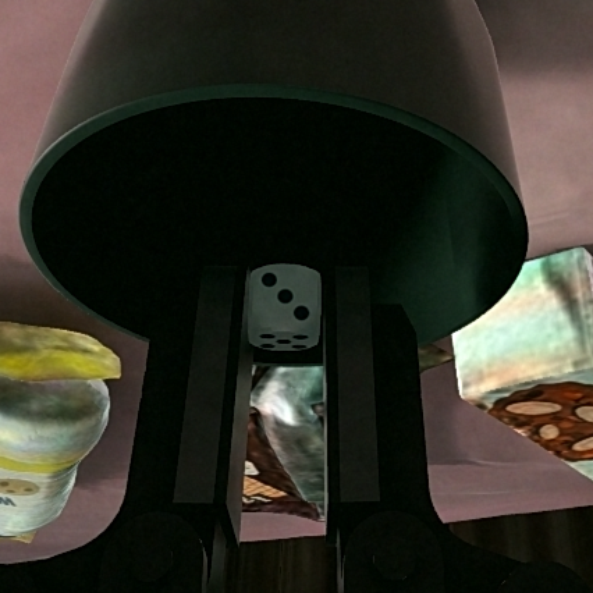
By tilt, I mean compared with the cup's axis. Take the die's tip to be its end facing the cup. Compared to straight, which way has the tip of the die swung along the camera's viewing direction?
Toward the camera
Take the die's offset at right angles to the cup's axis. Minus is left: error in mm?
1 mm
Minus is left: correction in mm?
-1 mm
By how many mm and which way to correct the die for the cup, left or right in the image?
1 mm left
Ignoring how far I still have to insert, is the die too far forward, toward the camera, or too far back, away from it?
It's too far back.
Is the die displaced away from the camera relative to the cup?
Yes
